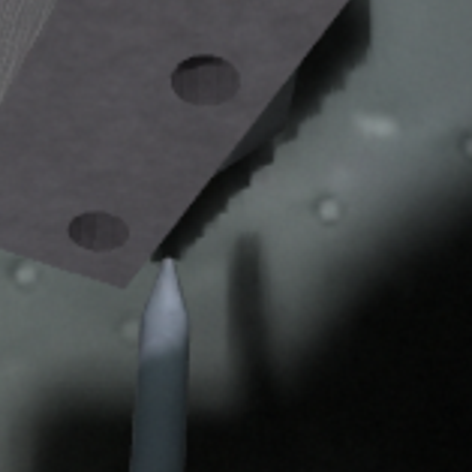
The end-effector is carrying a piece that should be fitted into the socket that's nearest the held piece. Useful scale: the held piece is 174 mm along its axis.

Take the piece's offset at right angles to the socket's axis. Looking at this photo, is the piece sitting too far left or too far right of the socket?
It's sitting too far left.

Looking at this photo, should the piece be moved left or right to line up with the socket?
It should be moved right.

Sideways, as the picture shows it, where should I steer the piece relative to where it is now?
Further right
